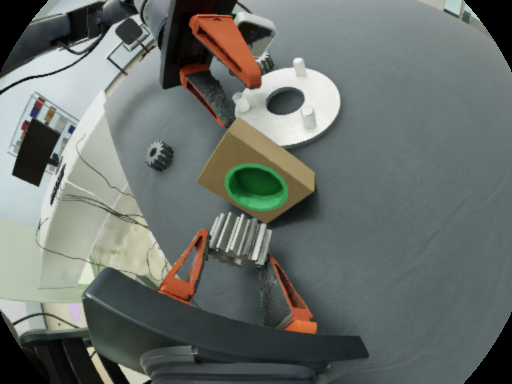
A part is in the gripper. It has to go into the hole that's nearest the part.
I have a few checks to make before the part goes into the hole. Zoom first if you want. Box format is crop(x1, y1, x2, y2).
crop(160, 130, 330, 300)
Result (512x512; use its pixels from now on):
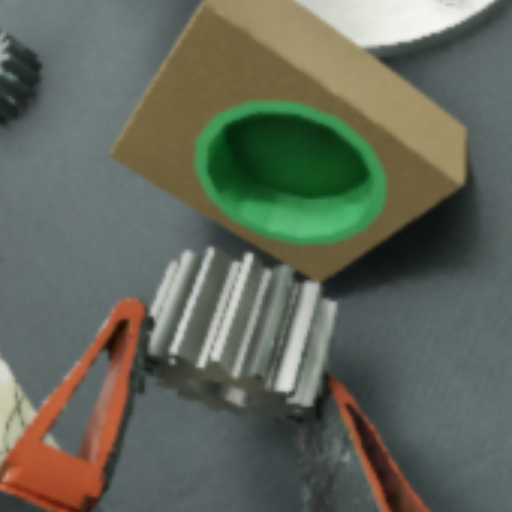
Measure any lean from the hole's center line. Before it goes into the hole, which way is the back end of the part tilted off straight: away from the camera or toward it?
The back end is tilted 8° away from the camera.
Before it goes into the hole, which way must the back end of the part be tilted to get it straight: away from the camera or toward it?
The back end must be tilted 8° toward the camera.
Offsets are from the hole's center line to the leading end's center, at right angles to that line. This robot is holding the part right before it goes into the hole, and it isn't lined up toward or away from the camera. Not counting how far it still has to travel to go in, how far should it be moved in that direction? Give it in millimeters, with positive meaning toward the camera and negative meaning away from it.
+11.0 mm
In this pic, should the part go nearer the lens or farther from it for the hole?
Nearer
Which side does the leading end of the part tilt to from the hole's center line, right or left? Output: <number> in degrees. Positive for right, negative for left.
0
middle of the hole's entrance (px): (287, 180)
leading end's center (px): (253, 295)
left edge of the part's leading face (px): (169, 267)
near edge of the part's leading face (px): (266, 256)
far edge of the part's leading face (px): (243, 325)
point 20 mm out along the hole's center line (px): (268, 239)
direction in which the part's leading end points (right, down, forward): [0.25, -0.78, 0.58]
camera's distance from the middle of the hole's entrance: 15.0 cm
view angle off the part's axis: 66 degrees
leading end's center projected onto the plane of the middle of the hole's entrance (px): (281, 207)
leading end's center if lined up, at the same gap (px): (258, 270)
